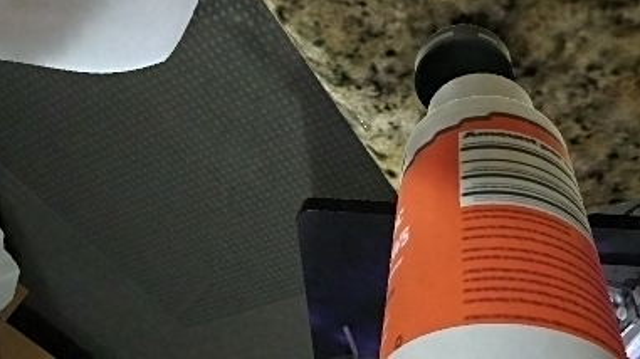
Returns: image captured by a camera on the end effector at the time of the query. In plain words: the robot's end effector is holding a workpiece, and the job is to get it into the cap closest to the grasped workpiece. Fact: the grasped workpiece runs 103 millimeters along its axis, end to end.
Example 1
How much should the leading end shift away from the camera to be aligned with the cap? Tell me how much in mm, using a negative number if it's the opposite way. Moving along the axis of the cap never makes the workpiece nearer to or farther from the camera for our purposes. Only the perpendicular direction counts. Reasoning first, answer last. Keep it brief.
Leading end at (480, 117), cap at (463, 83)
Gap along the axis ≈ 26.2 mm
Pushed straight in, it lands at (475, 78)
Its miss has a component of 3.6 px towards the camera
Scale that way ≈ 2.15 px/mm
Offset = 3.6 / 2.15 = 1.7 mm
=> 1.7
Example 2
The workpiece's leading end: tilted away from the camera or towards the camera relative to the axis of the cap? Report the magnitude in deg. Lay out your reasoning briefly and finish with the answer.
Leading end at (480, 117)
50 mm back along its center line: (489, 235)
If it were straight, that would be at (493, 228)
The difference has a component of 6.5 px away from the camera
At about 2.69 px/mm, that's 6.5 / 2.69 = 2.4 mm
Its tail end leans asin(2.4 / 50) = 3° that way, so its leading end points towards the camera
=> 3° towards
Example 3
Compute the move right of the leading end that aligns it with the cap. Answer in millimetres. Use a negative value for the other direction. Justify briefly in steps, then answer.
Leading end at (480, 117), cap at (463, 83)
Gap along the axis ≈ 26.2 mm
Pushed straight in, it lands at (475, 78)
Its miss has a component of 11.9 px right
Scale that way ≈ 2.54 px/mm
Offset = 11.9 / 2.54 = 4.7 mm
=> -4.7
